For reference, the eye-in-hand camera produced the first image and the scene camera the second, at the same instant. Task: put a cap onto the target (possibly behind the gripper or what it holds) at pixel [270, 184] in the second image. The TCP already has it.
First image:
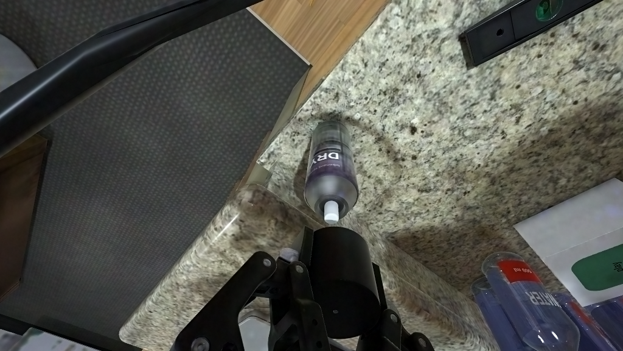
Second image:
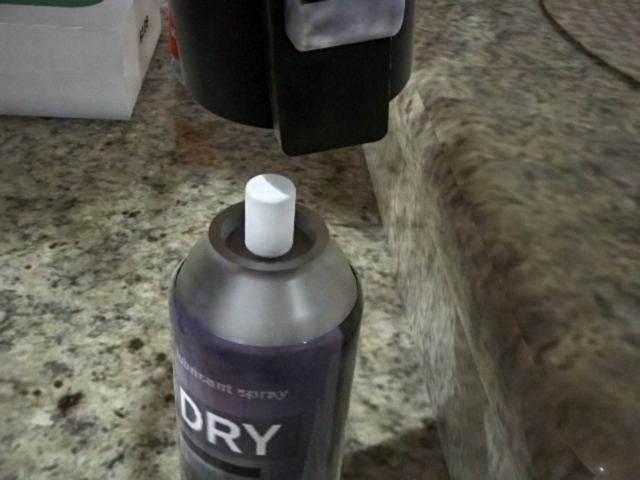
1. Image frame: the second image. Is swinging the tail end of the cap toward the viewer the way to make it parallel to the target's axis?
No

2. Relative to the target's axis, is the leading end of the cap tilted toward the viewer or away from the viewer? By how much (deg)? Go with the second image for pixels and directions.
Away, 7 deg

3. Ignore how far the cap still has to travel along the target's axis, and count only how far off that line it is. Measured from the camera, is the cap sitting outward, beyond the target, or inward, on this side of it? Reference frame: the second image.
Outward

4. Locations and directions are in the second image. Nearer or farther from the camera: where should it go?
nearer

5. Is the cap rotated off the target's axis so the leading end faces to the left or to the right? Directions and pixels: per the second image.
Right

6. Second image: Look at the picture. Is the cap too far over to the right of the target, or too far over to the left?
right
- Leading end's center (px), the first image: (334, 254)
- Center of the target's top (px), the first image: (331, 219)
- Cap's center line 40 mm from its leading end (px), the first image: (335, 301)
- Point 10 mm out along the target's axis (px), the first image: (331, 228)
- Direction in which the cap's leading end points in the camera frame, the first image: [0.07, -0.42, 0.91]
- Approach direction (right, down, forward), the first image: [0.06, -0.55, 0.83]
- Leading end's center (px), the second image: (297, 63)
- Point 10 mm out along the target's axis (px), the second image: (272, 148)
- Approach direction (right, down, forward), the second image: [-0.07, 0.80, 0.60]
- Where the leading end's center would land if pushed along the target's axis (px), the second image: (292, 166)
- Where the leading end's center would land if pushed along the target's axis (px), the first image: (334, 228)

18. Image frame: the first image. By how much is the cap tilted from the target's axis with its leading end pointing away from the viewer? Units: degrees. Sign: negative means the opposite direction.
9
